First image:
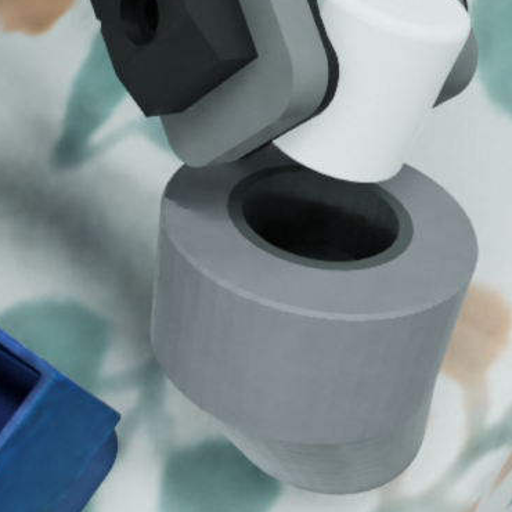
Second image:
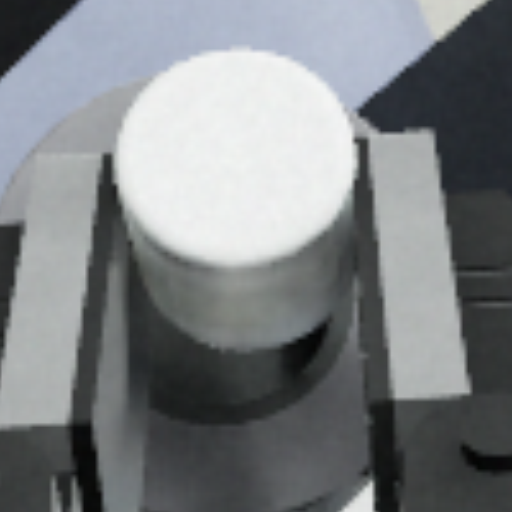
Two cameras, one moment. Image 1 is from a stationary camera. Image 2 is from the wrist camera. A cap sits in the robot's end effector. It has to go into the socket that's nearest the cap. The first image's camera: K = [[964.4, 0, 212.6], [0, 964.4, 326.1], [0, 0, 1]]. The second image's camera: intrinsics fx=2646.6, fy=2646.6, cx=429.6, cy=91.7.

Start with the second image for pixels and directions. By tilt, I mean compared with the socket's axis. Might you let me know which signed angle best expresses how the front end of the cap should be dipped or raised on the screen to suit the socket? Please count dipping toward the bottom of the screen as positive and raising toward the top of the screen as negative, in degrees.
-7°
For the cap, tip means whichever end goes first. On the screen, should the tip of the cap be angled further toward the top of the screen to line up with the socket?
Yes
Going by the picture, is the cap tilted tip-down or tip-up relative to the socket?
tip-down
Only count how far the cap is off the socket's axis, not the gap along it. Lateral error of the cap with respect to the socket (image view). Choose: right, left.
Right
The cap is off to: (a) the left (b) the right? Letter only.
b
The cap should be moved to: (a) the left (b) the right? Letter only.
a
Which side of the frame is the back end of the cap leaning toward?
Left
